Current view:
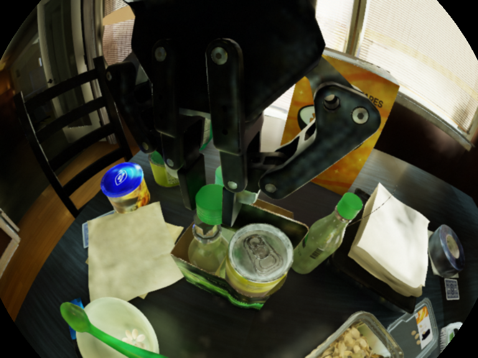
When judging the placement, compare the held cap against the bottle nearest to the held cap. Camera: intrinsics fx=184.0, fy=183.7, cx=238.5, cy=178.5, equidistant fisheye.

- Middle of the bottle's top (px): (205, 218)
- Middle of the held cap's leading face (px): (214, 211)
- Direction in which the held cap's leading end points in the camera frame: [-0.08, 0.73, 0.68]
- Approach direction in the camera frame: [-0.08, 0.72, 0.69]
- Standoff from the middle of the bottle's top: 9.7 mm
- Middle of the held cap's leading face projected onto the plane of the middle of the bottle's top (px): (214, 219)
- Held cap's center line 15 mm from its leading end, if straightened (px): (213, 199)
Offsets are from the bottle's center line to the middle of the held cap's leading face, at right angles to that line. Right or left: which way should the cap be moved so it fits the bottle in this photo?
left
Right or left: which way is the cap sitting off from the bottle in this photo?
right
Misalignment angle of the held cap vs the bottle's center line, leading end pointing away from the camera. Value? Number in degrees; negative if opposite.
0
